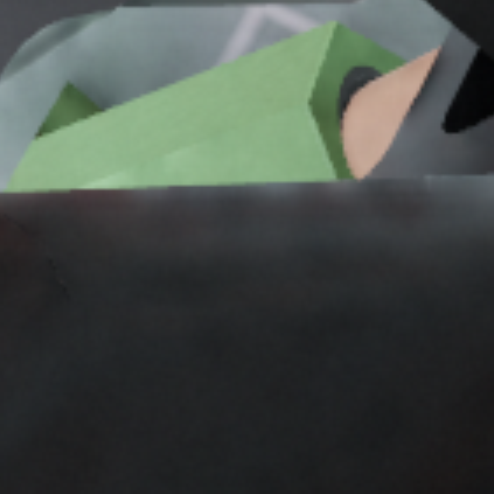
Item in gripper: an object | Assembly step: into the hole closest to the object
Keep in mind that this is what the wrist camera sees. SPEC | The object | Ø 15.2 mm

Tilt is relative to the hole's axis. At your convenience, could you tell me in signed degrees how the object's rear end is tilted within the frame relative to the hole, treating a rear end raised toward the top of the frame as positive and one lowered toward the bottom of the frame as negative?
+4°

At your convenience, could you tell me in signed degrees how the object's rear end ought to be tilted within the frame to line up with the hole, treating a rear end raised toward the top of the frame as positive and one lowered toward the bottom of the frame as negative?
-4°

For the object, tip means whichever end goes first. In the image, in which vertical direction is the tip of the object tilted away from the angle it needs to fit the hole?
Down

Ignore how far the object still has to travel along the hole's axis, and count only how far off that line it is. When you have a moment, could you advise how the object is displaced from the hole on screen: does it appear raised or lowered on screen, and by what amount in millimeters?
Lowered, 2 mm

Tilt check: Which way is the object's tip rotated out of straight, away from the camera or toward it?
The tip is rotated 13° away from the camera.

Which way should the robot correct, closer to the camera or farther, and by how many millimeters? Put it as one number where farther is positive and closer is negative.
+10 mm

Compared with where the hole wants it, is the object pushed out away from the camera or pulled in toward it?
Pulled in
